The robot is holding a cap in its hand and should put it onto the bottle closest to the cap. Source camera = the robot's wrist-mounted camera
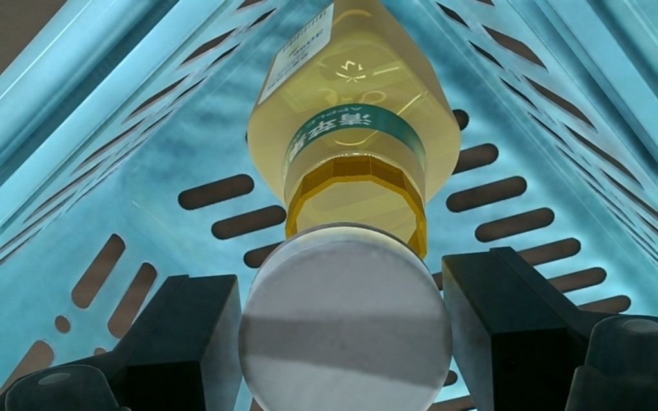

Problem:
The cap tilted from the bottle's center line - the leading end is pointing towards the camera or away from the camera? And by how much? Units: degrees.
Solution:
Away, 15°
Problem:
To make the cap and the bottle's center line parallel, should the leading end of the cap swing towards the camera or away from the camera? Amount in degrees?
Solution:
Towards, 15°
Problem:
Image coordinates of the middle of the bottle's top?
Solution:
[356, 240]
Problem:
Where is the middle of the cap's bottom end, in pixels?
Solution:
[343, 317]
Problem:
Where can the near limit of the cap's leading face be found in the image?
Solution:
[341, 221]
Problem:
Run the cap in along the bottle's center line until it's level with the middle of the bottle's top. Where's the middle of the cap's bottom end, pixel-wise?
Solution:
[344, 258]
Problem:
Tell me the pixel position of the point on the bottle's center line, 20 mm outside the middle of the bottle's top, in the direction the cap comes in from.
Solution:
[357, 286]
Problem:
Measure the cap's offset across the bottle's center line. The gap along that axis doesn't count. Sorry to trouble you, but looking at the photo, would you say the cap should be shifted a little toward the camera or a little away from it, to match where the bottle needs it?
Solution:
toward
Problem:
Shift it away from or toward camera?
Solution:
Toward
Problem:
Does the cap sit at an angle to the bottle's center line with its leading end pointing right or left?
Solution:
Left
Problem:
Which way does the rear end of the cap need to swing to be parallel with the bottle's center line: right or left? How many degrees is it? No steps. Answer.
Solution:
Left, 2°
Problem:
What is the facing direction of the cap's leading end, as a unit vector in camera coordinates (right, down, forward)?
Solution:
[0.00, -0.16, 0.99]
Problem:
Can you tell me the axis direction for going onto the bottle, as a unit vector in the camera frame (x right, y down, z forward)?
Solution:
[0.03, -0.41, 0.91]
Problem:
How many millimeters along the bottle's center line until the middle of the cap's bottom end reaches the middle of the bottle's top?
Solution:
24.3 mm
